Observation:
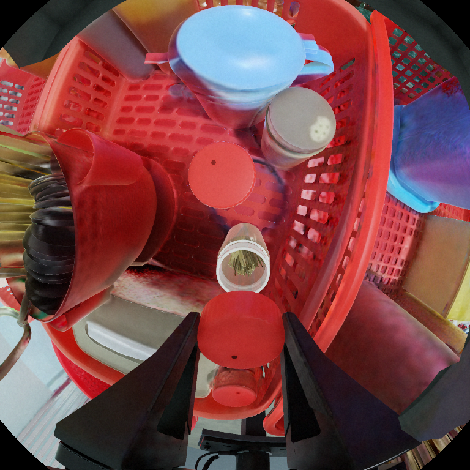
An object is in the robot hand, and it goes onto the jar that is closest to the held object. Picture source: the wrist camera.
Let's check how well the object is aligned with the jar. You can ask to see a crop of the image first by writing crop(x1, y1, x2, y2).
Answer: crop(150, 200, 350, 400)
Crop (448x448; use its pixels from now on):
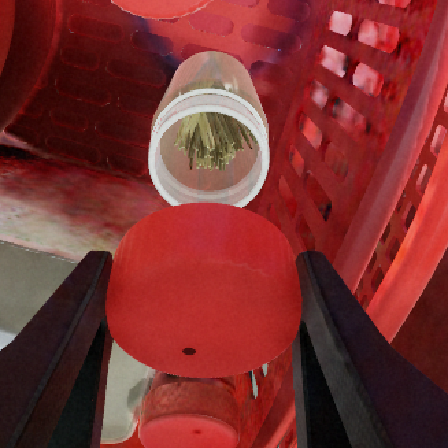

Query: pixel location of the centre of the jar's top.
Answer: [208, 164]

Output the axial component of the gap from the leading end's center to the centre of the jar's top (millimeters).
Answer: 32 mm

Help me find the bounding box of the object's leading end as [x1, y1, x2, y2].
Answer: [113, 201, 295, 330]

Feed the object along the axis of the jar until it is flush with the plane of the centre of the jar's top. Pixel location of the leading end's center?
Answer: [207, 213]

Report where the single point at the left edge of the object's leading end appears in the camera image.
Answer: [113, 269]

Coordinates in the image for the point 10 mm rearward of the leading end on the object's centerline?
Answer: [203, 305]

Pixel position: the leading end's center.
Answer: [204, 274]

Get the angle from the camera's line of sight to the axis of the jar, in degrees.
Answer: 21.4 deg

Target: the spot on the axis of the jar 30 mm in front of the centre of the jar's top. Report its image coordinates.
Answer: [205, 212]

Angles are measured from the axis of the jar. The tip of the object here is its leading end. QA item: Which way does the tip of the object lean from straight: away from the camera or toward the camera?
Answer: The tip leans 8.9° toward the camera.

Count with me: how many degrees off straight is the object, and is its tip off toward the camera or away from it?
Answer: 8.9 degrees, toward the camera.

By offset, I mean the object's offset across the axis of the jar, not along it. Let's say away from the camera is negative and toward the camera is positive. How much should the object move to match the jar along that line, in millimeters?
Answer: +16 mm

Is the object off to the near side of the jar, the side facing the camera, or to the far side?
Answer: far

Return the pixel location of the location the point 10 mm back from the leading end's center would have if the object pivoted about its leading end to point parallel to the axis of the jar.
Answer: [203, 300]
